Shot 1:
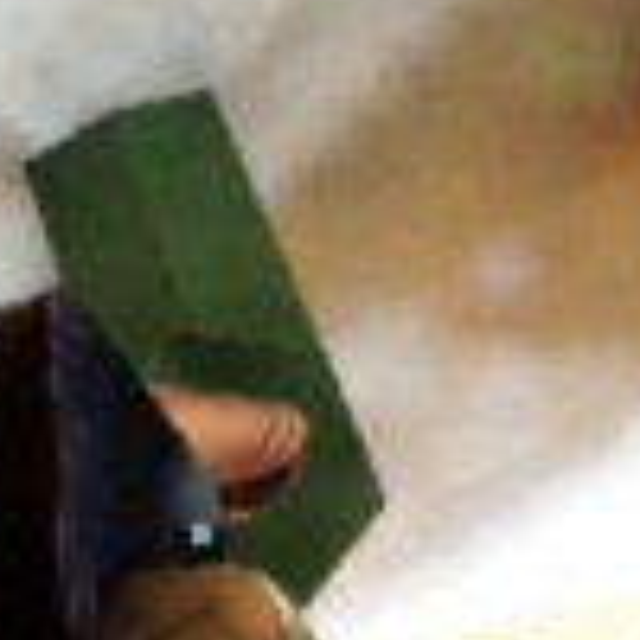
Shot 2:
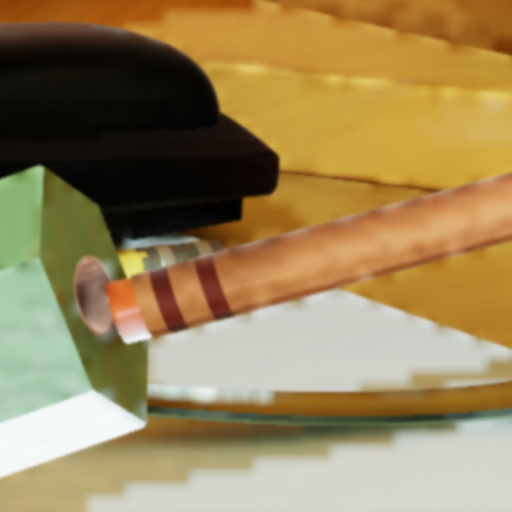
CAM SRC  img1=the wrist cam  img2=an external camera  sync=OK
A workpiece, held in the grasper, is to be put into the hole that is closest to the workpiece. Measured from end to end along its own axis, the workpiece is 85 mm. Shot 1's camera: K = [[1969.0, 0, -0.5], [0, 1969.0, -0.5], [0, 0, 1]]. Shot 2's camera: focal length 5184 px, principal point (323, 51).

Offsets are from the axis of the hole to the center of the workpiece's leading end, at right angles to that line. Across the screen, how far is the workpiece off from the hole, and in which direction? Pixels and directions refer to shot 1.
2 mm to the right
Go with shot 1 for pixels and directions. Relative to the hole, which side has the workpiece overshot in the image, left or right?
Right
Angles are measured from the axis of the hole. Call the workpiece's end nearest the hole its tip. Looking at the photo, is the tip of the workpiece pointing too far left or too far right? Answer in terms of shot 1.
It's pointing too far right.
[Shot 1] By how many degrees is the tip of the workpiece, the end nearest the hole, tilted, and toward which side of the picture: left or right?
16° to the right
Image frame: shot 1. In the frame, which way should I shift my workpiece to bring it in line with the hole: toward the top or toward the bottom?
bottom
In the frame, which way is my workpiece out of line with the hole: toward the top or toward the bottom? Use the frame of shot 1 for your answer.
top
